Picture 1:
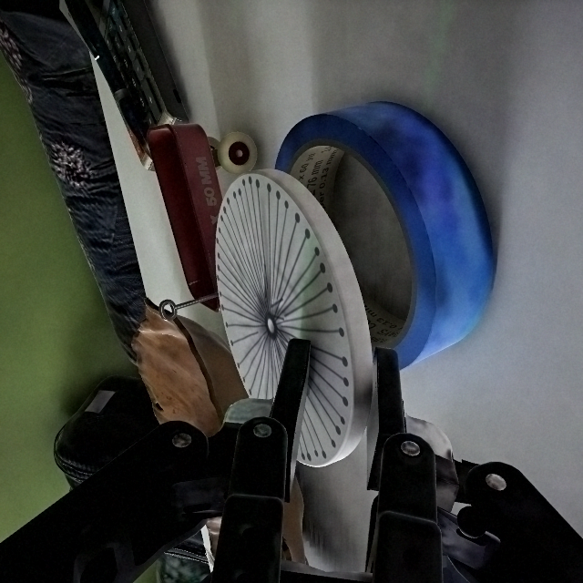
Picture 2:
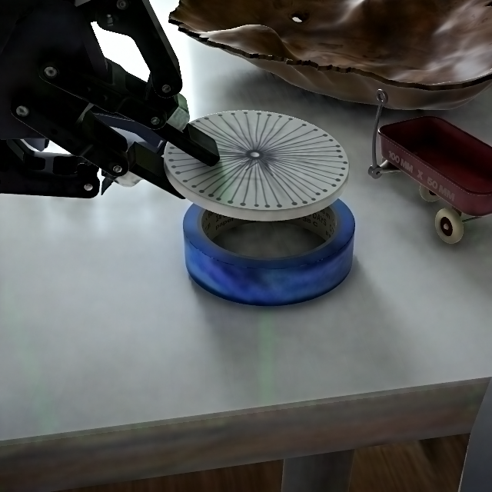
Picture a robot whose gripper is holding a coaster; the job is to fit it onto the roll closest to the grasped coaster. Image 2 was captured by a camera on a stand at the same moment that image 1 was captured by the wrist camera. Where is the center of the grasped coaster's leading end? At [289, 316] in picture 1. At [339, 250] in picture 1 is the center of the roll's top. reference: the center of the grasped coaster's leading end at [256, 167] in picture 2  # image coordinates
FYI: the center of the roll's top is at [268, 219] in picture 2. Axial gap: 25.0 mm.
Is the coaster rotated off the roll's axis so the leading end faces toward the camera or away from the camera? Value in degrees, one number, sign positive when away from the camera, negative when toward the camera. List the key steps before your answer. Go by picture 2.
If it were straight, the coaster would be seen about 62° from end-on
It's seen about 57° from end-on
Its rear end leans 62 - 57 = 5° toward the camera, so its leading end points away from the camera
Answer: 5

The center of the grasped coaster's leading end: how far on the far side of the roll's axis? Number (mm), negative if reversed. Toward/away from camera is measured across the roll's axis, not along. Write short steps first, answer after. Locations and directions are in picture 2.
Picture 2: leading end at [256, 167], roll at [268, 219]
Picture 1: leading end at [289, 316], roll at [339, 250]
Let g be the gap along the axis, d the offset away from picture 2's camera, and s the offset to the right in picture 2
s ≈ -7.1 mm
In picture 2 it looks 29.4 mm out along the axis: 0.85 g + 0.52 d = 29.4
In picture 1 it looks 15.9 mm across the axis (down is positive): 0.7 d - 0.72 s = 15.9
Solving: g = 25.2 mm, d = 15.4 mm
Answer: 15.4

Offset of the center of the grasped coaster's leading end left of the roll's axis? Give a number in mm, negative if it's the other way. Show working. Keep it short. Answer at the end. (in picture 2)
Leading end at [256, 167], roll at [268, 219]
Gap along the axis ≈ 25.0 mm
Pushed straight on, it lands at [256, 205]
Its miss has a component of 12.5 px left
Scale that way ≈ 1.75 px/mm
Offset = 12.5 / 1.75 = 7.1 mm
Answer: 7.1

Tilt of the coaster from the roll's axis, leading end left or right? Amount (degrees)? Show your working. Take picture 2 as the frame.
Leading end at [256, 167]
10 mm back along its center line: [257, 152]
If it were straight, that would be at [256, 151]
The difference has a component of 1.5 px right
At about 1.81 px/mm, that's 1.5 / 1.81 = 0.8 mm
Its rear end leans asin(0.8 / 10) = 5° that way, so its leading end points left
Answer: Left, 5°
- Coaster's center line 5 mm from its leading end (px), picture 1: [276, 319]
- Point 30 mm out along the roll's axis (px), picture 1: [267, 276]
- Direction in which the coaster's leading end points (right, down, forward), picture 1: [0.88, -0.21, 0.43]
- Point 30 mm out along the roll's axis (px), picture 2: [269, 172]
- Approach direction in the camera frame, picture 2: [0.01, 0.83, 0.55]
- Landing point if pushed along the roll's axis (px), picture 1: [345, 293]
